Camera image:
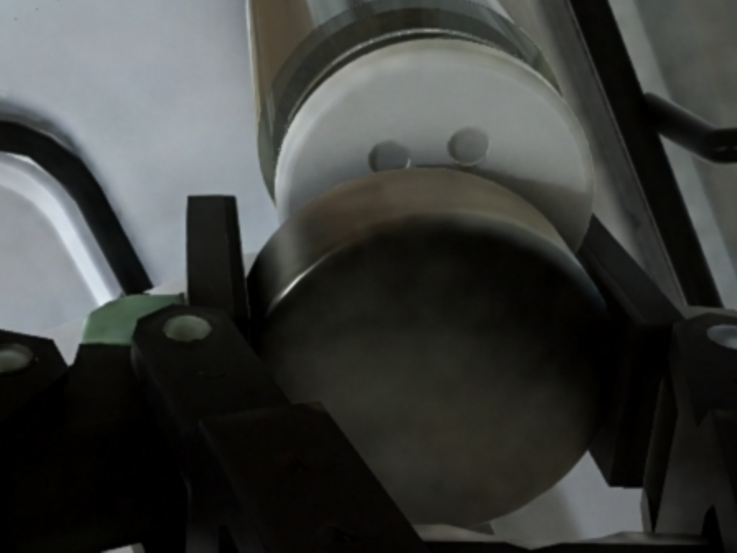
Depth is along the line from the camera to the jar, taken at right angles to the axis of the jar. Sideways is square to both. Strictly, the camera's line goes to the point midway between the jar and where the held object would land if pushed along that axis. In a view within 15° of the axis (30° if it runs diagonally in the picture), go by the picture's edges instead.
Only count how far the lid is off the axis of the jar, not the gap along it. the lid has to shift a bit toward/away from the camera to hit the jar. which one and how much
toward, 14.0 mm
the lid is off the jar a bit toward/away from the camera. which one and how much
away, 14.0 mm
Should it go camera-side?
Yes.
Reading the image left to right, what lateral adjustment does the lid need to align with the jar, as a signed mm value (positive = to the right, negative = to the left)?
+8.1 mm
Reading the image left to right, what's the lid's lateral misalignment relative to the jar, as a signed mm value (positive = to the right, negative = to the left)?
-8.1 mm
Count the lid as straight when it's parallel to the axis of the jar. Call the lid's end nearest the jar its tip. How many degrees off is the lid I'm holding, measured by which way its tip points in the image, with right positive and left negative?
-3°
